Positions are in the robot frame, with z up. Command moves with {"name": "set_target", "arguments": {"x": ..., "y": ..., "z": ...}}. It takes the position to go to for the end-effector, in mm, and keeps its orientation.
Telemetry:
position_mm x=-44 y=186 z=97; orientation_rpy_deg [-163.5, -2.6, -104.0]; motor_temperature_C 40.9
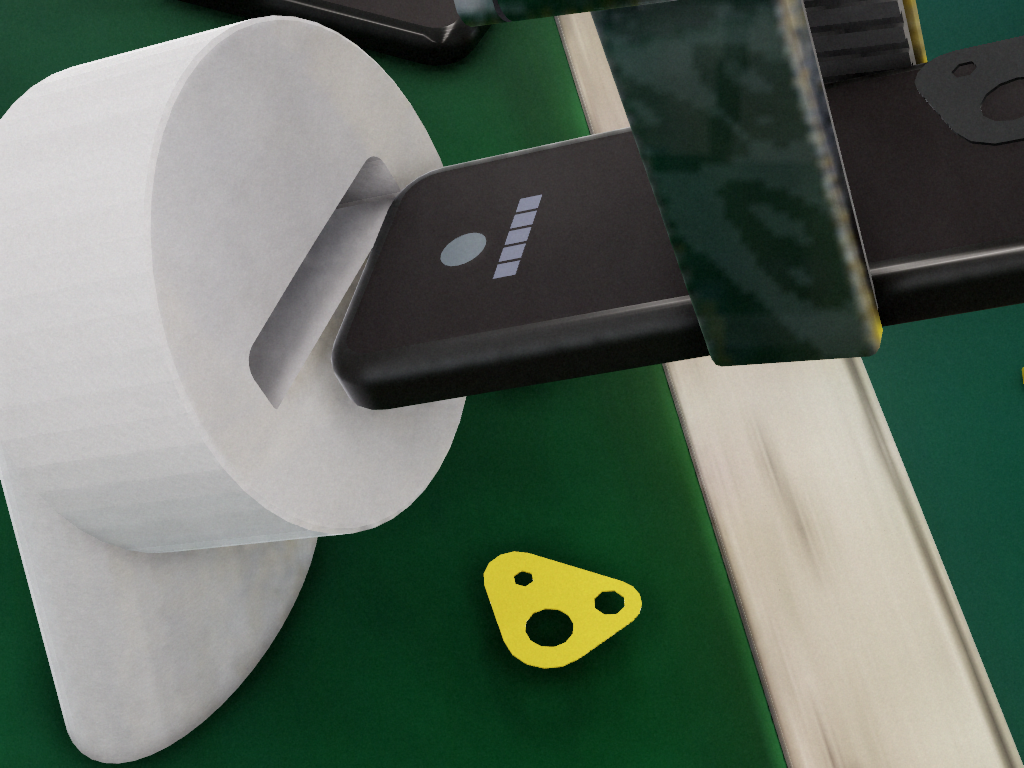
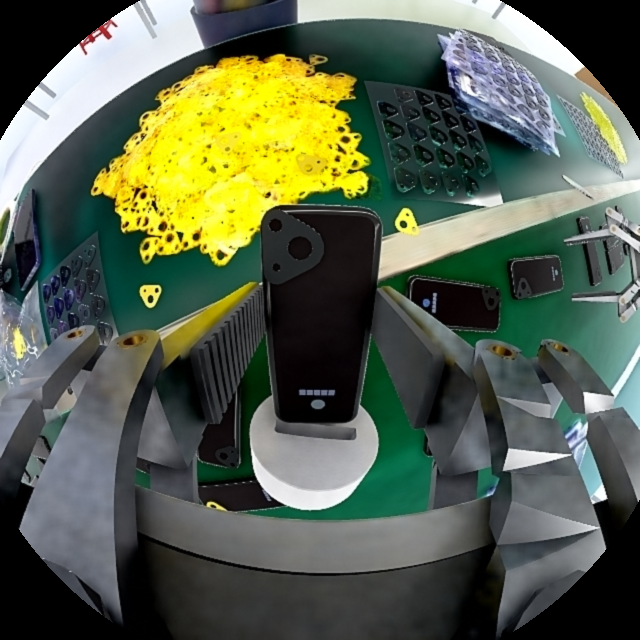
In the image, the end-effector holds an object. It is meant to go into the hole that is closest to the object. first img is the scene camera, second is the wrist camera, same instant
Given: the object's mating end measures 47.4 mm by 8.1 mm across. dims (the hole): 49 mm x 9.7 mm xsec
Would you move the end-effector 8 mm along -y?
{"name": "set_target", "arguments": {"x": -44, "y": 178, "z": 97}}
